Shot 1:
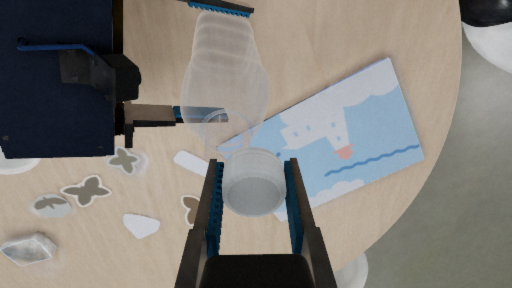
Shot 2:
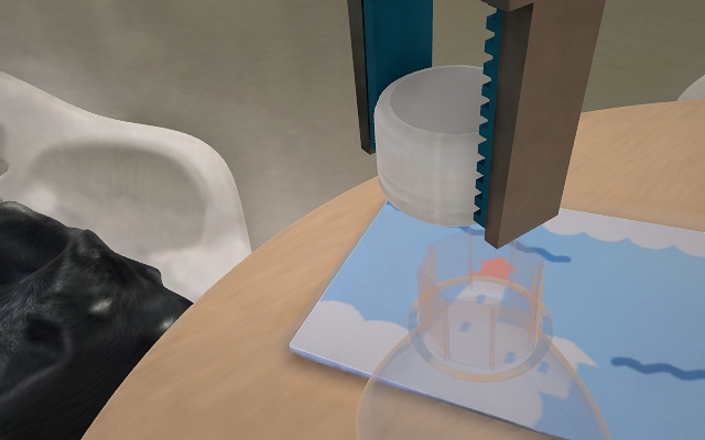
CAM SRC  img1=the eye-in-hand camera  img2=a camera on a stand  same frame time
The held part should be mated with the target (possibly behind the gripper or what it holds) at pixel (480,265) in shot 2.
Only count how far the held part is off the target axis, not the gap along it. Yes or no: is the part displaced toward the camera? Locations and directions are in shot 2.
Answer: No

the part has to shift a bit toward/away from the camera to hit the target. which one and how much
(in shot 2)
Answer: toward, 13 mm

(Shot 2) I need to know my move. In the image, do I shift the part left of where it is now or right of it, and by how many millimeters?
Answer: Right of it, 6 mm

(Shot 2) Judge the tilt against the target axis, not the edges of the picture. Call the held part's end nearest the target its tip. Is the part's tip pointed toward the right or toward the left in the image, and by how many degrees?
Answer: Toward the left, 2°

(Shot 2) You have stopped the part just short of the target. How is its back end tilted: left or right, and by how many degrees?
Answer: Right, 2°

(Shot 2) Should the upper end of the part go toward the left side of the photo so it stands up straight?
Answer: Yes

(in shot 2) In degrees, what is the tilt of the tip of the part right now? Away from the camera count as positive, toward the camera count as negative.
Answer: +5°

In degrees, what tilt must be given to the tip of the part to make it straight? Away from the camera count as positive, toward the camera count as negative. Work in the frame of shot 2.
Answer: -5°
